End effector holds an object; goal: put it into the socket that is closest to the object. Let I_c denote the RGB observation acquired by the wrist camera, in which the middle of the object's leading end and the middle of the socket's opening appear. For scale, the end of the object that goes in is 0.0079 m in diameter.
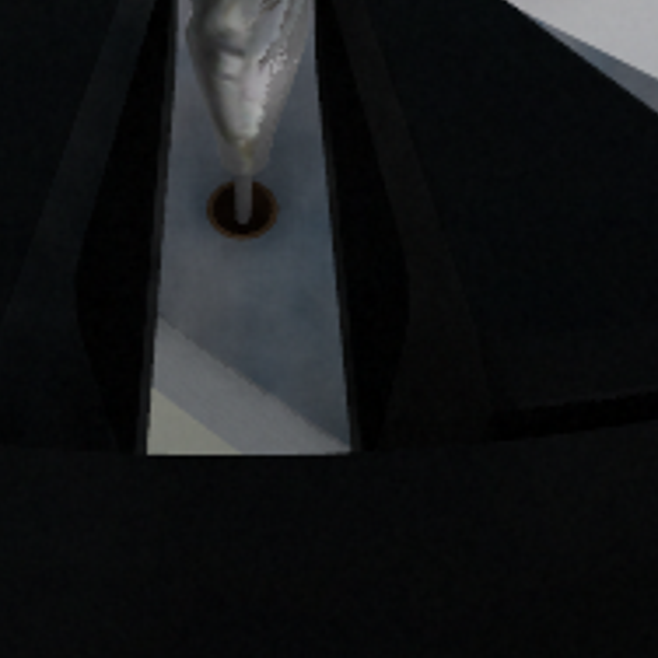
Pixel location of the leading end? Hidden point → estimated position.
(243, 217)

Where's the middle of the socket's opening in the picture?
(242, 209)

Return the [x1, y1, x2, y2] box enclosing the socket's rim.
[213, 184, 271, 234]

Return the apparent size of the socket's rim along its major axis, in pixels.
59 px

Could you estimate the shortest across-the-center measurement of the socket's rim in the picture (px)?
49 px

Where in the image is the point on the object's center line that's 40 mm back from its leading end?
(244, 61)

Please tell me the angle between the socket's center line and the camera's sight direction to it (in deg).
29 deg

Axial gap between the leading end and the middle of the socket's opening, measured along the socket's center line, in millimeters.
0.7 mm

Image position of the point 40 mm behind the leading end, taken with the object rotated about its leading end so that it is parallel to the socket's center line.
(244, 61)

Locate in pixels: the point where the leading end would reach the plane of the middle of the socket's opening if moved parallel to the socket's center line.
(243, 219)

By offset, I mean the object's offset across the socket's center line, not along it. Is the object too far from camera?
No

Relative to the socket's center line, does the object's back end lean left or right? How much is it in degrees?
0 deg
